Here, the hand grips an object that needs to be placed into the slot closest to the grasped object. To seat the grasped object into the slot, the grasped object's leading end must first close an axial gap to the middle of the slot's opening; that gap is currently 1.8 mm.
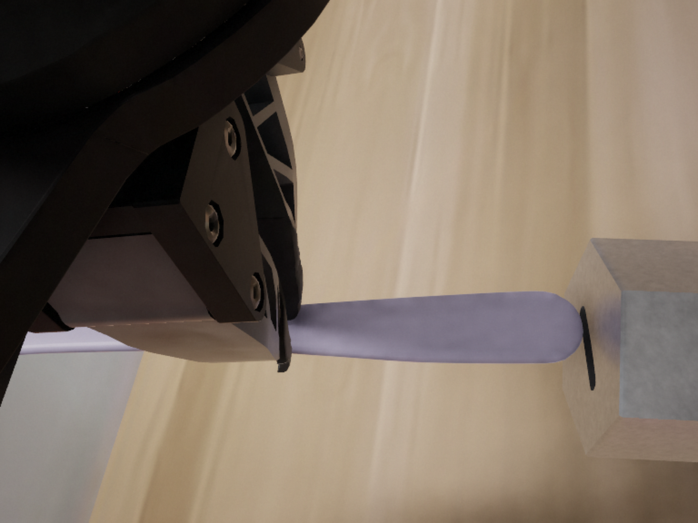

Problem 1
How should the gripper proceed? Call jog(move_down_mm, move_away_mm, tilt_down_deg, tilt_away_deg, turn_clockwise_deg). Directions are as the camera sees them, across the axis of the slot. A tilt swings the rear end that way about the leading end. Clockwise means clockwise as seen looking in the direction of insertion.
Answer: jog(4.6, 1.4, -2, -4, 0)
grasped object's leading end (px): x=582, y=326
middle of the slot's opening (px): x=587, y=346
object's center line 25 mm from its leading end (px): x=477, y=325
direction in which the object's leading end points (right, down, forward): [0.99, 0.00, -0.11]
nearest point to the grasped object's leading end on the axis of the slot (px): x=580, y=345
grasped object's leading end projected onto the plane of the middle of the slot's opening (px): x=589, y=327
